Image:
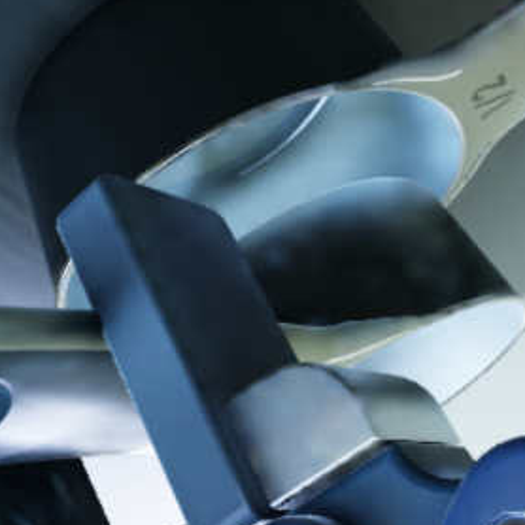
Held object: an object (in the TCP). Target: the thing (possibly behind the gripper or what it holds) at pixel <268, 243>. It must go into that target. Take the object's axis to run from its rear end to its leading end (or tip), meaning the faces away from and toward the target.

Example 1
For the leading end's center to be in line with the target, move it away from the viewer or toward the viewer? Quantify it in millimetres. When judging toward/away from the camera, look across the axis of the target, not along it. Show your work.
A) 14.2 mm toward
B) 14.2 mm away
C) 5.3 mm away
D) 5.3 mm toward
Leading end at (288, 278), target at (268, 243)
Gap along the axis ≈ 4.8 mm
Pushed straight in, it lands at (276, 255)
Its miss has a component of 14.3 px away from the viewer
Scale that way ≈ 2.68 px/mm
Offset = 14.3 / 2.68 = 5.3 mm
Answer: D
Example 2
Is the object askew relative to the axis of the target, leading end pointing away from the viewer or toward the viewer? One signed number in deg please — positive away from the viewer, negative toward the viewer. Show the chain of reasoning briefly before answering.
If it were straight, the object would be seen about 66° from end-on
It's seen about 69° from end-on
Its rear end leans 69 - 66 = 3° away from the viewer, so its leading end points toward the viewer
Answer: -3
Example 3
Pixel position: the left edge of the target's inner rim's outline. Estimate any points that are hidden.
(81, 343)
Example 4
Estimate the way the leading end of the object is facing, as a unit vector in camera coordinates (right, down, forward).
[-0.46, -0.80, 0.39]
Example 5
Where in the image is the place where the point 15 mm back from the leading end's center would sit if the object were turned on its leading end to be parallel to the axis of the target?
(329, 354)
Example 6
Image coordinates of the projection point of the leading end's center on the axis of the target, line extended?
(280, 267)
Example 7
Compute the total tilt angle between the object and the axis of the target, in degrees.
5 degrees
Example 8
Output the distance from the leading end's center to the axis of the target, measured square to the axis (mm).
5.4 mm
